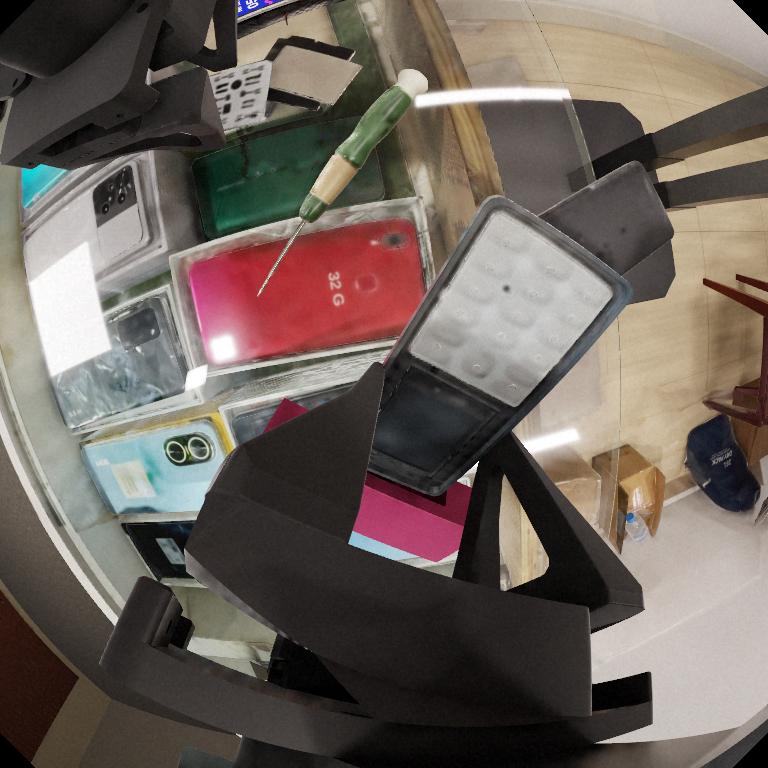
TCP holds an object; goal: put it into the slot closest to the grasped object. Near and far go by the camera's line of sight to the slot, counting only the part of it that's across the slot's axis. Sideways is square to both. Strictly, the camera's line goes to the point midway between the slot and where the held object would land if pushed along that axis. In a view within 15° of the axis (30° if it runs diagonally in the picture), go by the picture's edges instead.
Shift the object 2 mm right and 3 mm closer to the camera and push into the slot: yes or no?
No. That move goes the wrong way. Shift the object 2 mm right and 3 mm farther from the camera. Then slide it straight in.
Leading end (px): (385, 473)
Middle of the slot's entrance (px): (392, 473)
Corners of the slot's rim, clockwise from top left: (336, 437), (447, 488), (445, 506), (329, 454)
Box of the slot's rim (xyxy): [329, 437, 447, 506]
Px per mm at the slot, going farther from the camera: 1.7
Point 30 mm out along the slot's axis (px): (428, 432)
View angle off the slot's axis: 42 deg
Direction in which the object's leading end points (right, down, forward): [-0.42, 0.67, 0.61]
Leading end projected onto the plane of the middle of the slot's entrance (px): (385, 474)
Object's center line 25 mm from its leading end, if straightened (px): (415, 440)
